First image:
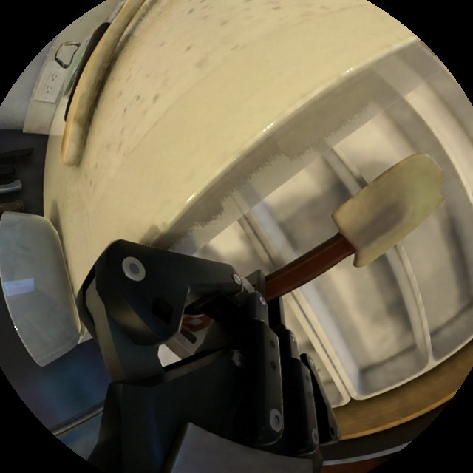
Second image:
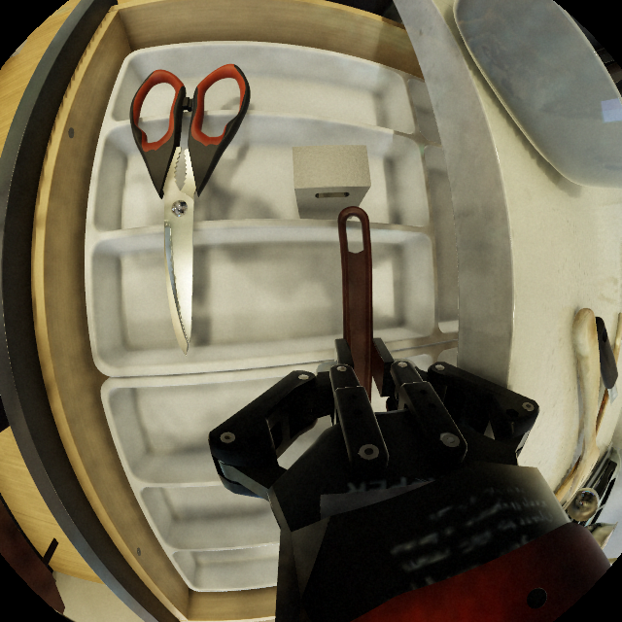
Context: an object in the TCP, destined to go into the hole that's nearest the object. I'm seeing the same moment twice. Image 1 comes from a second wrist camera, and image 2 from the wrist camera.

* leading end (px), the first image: (185, 326)
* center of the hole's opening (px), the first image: (188, 335)
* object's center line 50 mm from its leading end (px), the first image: (218, 312)
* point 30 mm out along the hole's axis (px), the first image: (206, 329)
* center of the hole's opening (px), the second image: (332, 195)
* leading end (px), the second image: (352, 206)
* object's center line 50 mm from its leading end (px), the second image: (356, 285)
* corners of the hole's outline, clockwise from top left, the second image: (315, 193), (350, 192), (348, 197), (314, 198)
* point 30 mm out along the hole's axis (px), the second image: (335, 241)
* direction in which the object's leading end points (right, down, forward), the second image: [-0.05, -0.99, -0.10]
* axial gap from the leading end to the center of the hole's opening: 7.9 mm
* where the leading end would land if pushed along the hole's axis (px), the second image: (351, 194)
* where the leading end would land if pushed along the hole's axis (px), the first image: (181, 327)
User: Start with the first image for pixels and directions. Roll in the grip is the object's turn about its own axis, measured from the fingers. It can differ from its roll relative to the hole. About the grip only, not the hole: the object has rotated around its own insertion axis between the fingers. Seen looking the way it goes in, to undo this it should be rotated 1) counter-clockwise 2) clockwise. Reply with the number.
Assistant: 2
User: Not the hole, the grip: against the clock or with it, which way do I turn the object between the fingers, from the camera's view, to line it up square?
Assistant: with
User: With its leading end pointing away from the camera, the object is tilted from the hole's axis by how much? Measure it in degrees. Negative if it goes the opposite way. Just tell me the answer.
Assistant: -1
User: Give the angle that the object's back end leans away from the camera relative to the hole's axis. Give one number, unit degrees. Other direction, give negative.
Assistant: 1
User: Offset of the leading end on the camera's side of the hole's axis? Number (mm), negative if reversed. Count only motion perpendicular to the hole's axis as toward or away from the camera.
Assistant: 5.5
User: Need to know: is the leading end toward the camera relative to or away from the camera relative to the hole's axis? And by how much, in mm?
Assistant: toward, 5.5 mm
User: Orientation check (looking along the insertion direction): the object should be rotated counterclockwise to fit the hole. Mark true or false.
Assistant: False
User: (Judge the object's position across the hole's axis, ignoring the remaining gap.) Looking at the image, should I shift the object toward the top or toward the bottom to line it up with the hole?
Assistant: Shift it toward the bottom of the image.
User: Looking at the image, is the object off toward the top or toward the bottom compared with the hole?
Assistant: It's off toward the top of the image.
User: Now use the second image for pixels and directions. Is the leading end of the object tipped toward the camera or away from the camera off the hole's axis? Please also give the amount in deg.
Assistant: 0 deg
